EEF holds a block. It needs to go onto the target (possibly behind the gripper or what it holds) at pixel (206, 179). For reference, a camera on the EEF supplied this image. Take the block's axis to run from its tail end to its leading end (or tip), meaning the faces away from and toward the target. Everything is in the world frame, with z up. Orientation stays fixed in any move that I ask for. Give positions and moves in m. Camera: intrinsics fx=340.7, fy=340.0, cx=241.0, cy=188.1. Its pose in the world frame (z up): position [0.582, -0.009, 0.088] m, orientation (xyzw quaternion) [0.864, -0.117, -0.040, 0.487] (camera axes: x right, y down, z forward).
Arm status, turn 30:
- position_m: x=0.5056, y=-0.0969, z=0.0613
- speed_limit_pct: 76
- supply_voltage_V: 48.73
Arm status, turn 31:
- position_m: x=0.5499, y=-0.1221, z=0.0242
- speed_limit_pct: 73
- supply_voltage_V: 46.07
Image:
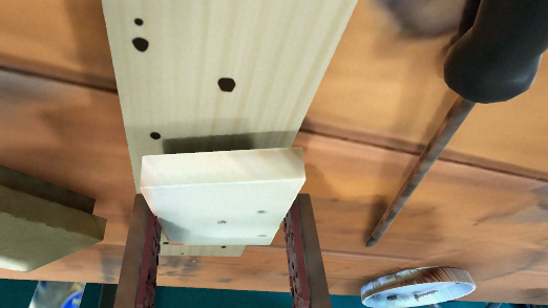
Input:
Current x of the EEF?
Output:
0.5499 m
